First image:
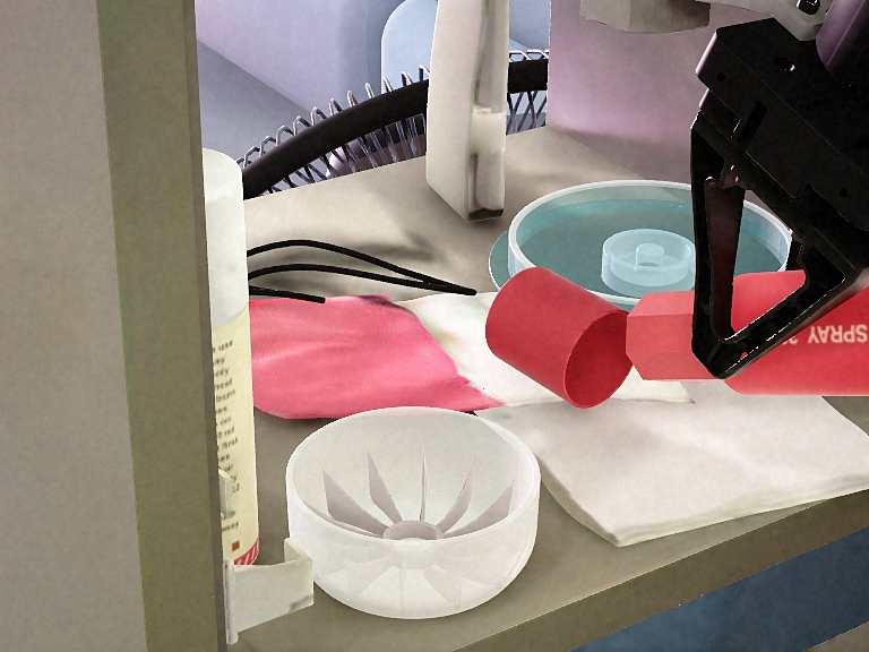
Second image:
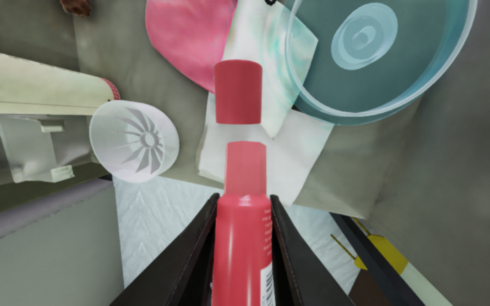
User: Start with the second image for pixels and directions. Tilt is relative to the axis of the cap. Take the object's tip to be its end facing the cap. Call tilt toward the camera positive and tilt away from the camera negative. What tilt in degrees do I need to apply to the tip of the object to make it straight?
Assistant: +25.9°
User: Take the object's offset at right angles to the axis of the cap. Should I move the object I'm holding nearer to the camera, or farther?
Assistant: I should move it farther.
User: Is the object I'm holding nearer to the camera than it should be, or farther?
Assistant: It's nearer than it should be.
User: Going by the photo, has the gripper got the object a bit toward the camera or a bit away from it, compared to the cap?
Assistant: A bit toward the camera, 13.4 mm.
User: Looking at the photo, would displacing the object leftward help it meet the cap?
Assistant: Yes
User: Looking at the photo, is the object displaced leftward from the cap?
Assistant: No
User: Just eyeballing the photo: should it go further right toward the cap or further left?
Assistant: It should go further left.
